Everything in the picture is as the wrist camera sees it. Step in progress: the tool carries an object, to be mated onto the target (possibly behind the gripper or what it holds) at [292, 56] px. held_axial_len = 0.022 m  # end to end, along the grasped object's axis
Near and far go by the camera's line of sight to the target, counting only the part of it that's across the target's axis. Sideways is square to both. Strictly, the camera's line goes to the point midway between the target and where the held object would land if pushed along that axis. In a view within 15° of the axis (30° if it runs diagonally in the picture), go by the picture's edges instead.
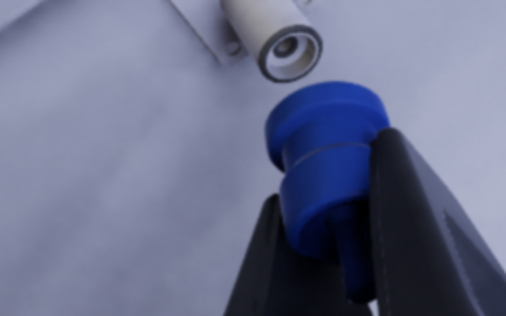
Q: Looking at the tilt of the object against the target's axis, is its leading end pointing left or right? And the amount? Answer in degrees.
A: right, 16°

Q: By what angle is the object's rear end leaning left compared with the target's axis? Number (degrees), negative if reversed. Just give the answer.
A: 16

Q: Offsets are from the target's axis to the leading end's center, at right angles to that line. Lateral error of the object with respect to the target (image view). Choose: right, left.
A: Left

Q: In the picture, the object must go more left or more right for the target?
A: More right

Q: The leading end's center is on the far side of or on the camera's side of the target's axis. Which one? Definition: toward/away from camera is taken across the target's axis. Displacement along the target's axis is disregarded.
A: far side
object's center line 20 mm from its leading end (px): [361, 279]
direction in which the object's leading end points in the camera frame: [-0.17, -0.68, 0.71]
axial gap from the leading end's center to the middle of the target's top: 10 mm
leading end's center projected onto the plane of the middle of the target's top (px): [289, 71]
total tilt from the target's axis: 16°
